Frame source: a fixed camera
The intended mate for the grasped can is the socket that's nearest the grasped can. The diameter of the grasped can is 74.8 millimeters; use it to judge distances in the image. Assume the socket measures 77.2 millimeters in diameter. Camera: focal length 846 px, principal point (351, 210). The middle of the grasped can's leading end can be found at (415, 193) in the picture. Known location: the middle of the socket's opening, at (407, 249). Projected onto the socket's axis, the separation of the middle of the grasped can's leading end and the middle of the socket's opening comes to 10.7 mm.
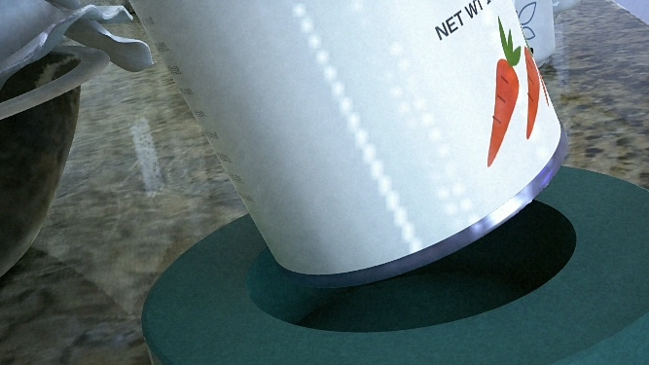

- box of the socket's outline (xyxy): [246, 189, 576, 332]
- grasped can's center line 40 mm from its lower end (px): (343, 42)
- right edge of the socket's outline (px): (571, 224)
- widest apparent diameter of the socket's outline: 333 px
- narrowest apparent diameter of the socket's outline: 134 px
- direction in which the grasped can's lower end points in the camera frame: [0.43, 0.83, 0.36]
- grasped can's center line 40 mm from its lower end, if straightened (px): (390, 26)
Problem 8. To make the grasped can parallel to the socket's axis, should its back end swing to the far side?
yes
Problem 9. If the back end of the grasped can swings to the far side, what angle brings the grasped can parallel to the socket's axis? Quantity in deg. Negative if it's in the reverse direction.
+3
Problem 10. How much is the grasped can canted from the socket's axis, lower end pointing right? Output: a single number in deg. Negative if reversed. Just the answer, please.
+15
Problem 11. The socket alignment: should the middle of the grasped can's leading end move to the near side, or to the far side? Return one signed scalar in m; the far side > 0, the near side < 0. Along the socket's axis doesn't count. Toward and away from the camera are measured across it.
-0.008
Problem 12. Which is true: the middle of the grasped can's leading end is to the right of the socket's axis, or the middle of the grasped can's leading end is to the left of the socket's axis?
right
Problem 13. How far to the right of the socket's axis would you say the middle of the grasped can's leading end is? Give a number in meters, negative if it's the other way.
+0.004
